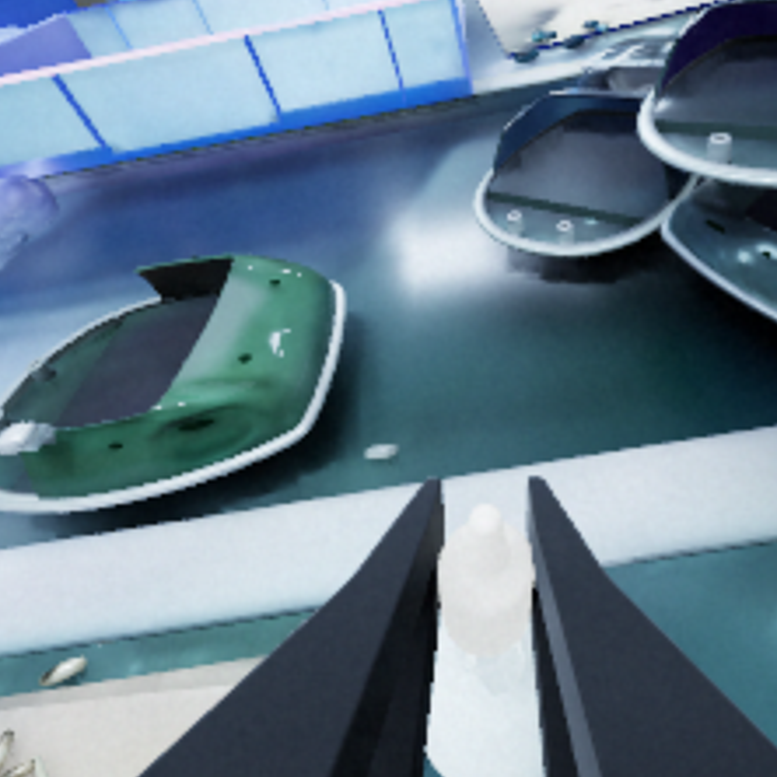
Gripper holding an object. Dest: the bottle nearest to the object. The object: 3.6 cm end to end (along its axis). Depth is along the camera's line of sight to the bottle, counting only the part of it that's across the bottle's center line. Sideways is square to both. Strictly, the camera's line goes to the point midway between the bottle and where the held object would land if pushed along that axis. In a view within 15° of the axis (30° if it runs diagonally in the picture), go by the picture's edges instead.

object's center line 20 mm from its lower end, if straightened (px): (465, 562)
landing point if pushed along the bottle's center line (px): (501, 633)
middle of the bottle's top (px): (483, 638)
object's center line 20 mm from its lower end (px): (483, 559)
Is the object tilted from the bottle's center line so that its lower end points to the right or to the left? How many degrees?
left, 8 degrees
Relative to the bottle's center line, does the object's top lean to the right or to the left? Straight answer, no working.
right
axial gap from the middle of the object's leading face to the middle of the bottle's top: 17.8 mm
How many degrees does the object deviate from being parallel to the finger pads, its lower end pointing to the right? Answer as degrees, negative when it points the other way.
1
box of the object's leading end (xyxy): [441, 557, 531, 657]
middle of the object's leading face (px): (486, 604)
